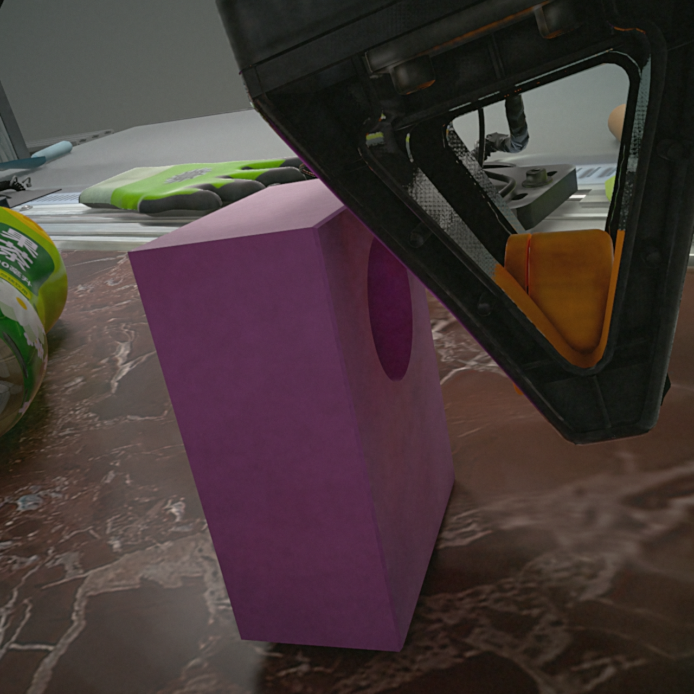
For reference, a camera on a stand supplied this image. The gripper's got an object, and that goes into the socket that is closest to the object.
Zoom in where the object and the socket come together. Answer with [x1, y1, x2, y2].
[304, 120, 694, 510]
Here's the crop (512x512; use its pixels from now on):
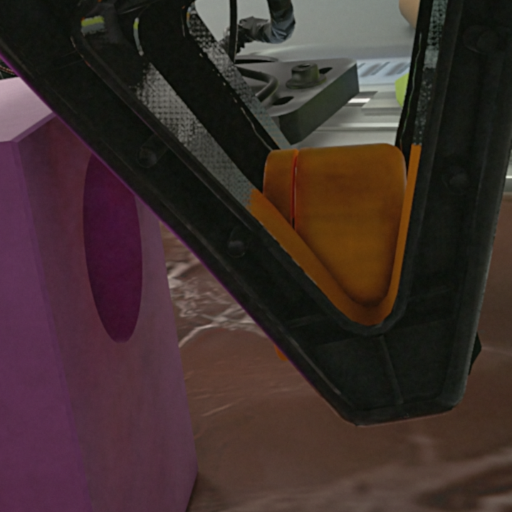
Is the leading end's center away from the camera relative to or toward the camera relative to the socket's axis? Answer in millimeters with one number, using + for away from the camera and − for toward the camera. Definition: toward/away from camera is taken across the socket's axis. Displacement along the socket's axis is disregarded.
-2.3
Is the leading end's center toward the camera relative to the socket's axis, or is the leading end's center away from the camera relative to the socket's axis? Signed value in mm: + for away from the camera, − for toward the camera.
-2.3
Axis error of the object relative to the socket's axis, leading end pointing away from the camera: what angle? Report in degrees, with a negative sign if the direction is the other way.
0
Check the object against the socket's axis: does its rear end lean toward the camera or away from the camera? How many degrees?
0°
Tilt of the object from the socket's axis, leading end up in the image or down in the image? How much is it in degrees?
1° up
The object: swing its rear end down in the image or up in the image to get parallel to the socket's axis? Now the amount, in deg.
1° up
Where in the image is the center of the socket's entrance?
(115, 242)
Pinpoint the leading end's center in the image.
(277, 256)
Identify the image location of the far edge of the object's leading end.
(288, 253)
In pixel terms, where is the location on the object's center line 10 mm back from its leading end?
(348, 251)
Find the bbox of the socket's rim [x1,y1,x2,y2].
[83, 140, 142, 343]
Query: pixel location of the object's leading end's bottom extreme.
(282, 360)
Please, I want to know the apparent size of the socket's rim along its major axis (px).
203
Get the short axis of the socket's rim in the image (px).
57
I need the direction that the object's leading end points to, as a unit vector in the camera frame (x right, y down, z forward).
[-0.94, 0.04, 0.34]
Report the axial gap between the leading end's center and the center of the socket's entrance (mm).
24.7
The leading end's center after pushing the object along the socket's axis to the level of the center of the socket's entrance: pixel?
(113, 269)
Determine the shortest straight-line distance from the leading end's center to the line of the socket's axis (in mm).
4.7
